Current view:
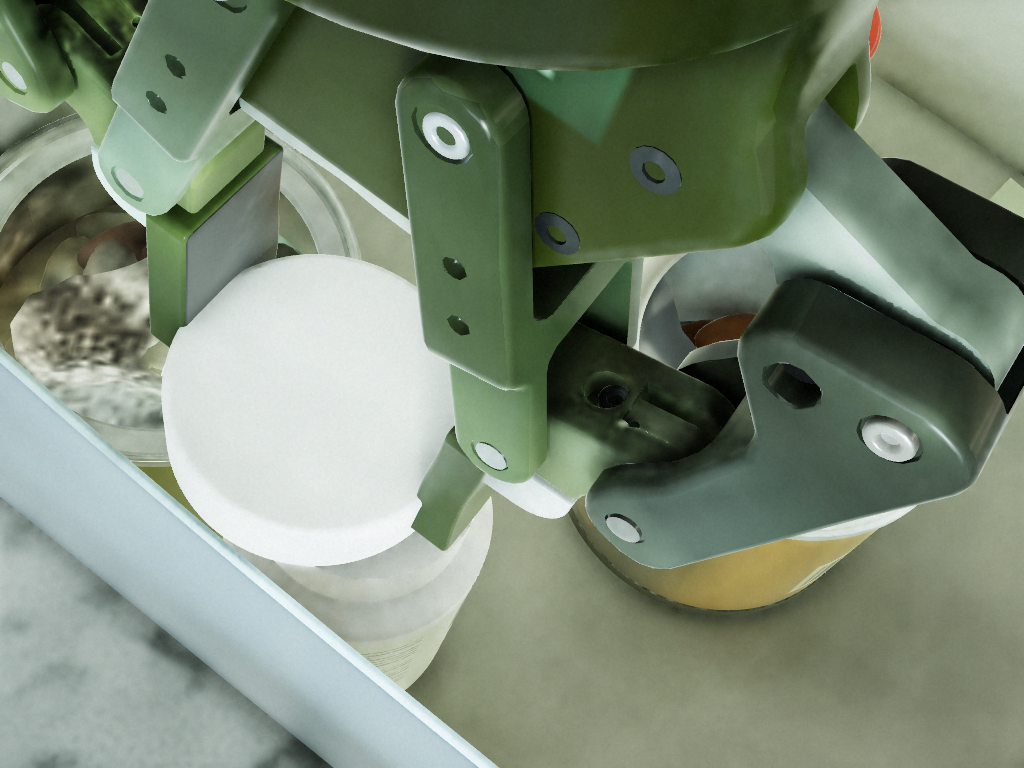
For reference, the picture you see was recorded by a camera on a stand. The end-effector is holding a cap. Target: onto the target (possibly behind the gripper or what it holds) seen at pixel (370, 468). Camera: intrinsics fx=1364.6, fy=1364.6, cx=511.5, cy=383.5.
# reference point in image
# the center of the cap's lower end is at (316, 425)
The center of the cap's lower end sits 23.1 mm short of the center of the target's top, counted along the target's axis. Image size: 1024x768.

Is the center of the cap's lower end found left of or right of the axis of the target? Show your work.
Bottom at (316, 425), target at (370, 468)
Gap along the axis ≈ 23.1 mm
Pushed straight on, it lands at (309, 476)
Its miss has a component of 58.4 px left
Scale that way ≈ 5.69 px/mm
Offset = 58.4 / 5.69 = 10.3 mm
Answer: Left
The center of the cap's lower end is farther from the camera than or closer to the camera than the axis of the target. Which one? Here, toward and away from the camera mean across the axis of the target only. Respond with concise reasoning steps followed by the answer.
Bottom at (316, 425), target at (370, 468)
Gap along the axis ≈ 23.1 mm
Pushed straight on, it lands at (309, 476)
Its miss has a component of 19.3 px closer to the camera
Scale that way ≈ 5.29 px/mm
Offset = 19.3 / 5.29 = 3.6 mm
Answer: Closer
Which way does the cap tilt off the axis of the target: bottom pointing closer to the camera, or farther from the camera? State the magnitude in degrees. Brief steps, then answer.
If it were straight, the cap would be seen about 23° from end-on
It's seen about 22° from end-on
Its upper end leans 23 - 22 = 1° closer to the camera, so its bottom points farther from the camera
Answer: Farther, 1°
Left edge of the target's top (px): (254, 447)
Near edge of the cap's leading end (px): (287, 565)
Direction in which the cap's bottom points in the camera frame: [-0.18, 0.40, 0.90]
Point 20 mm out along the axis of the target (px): (381, 424)
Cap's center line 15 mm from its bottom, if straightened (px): (322, 387)
